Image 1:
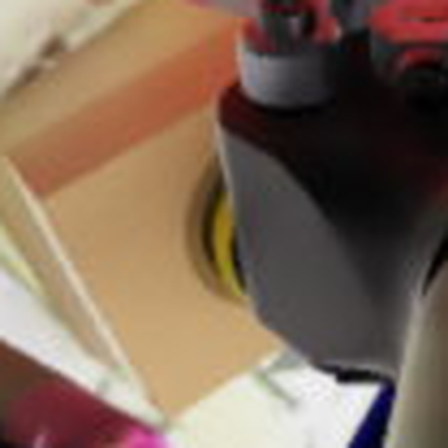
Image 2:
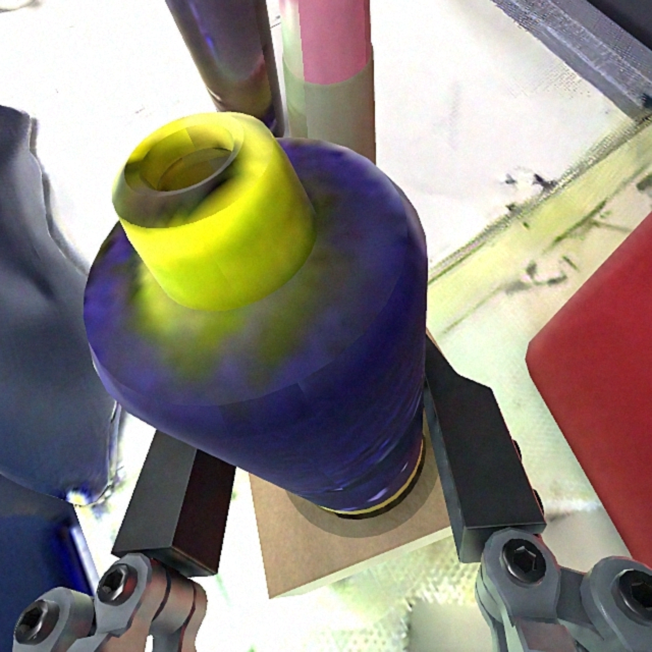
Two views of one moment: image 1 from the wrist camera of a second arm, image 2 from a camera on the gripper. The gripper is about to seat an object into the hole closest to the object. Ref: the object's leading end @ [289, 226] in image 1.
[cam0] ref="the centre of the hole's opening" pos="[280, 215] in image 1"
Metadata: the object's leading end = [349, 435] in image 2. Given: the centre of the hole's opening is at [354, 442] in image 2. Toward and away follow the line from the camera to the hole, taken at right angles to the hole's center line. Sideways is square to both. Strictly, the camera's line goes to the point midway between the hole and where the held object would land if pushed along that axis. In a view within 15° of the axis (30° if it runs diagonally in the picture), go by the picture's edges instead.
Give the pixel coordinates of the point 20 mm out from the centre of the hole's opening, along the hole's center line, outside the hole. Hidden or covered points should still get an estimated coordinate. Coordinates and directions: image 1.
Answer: [313, 242]
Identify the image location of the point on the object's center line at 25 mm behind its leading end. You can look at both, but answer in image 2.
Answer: [339, 417]
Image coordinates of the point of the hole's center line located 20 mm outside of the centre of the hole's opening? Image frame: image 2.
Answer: [341, 426]
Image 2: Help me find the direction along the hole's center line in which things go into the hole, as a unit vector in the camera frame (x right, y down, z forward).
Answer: [0.30, 0.53, 0.79]
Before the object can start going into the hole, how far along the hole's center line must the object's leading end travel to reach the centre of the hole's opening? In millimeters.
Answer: 7.0 mm
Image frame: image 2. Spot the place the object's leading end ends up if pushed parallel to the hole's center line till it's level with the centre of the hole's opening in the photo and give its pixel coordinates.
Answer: [354, 440]
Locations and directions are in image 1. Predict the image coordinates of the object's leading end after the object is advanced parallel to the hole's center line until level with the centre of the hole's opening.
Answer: [278, 216]
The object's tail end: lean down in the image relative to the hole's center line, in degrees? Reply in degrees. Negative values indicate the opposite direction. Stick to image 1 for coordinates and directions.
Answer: -7
